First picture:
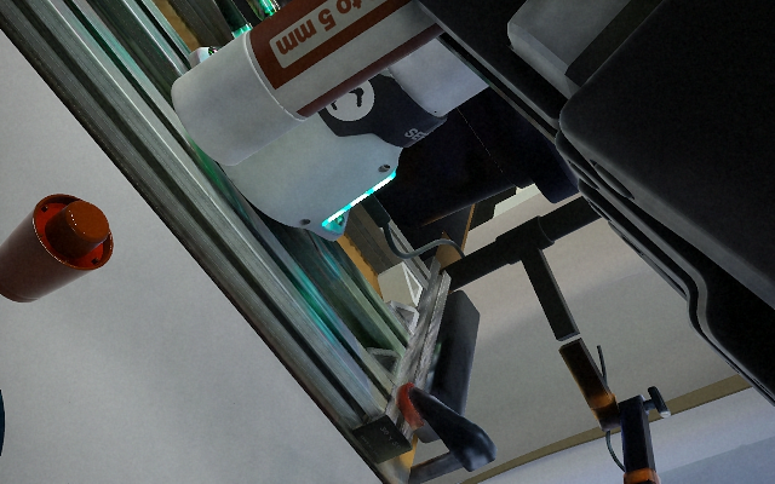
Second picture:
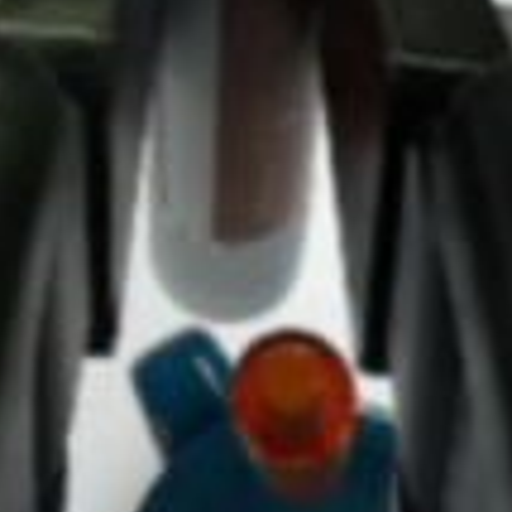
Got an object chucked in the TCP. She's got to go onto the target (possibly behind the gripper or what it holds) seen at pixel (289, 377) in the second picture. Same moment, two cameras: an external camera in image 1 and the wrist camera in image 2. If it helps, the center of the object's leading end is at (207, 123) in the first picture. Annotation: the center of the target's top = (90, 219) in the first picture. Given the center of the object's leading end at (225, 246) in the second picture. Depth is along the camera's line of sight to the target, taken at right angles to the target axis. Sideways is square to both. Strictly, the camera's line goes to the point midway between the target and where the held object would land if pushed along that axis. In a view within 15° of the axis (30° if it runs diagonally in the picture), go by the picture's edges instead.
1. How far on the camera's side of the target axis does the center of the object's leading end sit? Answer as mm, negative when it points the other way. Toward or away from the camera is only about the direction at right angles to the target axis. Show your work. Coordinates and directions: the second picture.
The second picture: leading end at (225, 246), target at (289, 377)
The first picture: leading end at (207, 123), target at (90, 219)
Let g be the gap along the axis, d the offset away from the second picture's camera, and s the offset to the right in the second picture
s ≈ -5.3 mm
In the second picture it looks 14.1 mm out along the axis: 0.38 g + 0.92 d + 0.04 s = 14.1
In the first picture it looks 26.4 mm out along the axis: 0.73 g + 0.29 d + 0.62 s = 26.4
Solving: g = 41.3 mm, d = -1.5 mm
Final answer: 1.5
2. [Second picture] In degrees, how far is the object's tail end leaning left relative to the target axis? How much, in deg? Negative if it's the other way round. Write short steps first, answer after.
Leading end at (225, 246)
30 mm back along its center line: (233, 92)
If it were straight, that would be at (195, 92)
The difference has a component of 37.9 px right
At about 10.14 px/mm, that's 37.9 / 10.14 = 3.7 mm
Its tail end leans asin(3.7 / 30) = 7° that way, so its leading end points left
Final answer: -7
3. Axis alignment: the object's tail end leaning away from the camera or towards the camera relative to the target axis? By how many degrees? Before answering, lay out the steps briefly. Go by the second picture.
If it were straight, the object would be seen about 28° from end-on
It's seen about 28° from end-on
Its tail end leans 28 - 28 = 0°
Final answer: 0 degrees
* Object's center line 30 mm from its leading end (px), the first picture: (342, 33)
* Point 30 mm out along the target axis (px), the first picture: (182, 148)
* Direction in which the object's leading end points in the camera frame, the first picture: [-0.84, 0.45, 0.30]
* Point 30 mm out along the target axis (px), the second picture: (274, 274)
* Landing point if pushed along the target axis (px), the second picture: (254, 394)
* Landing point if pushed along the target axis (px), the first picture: (72, 228)
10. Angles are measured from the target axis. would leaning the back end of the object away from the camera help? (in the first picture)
no
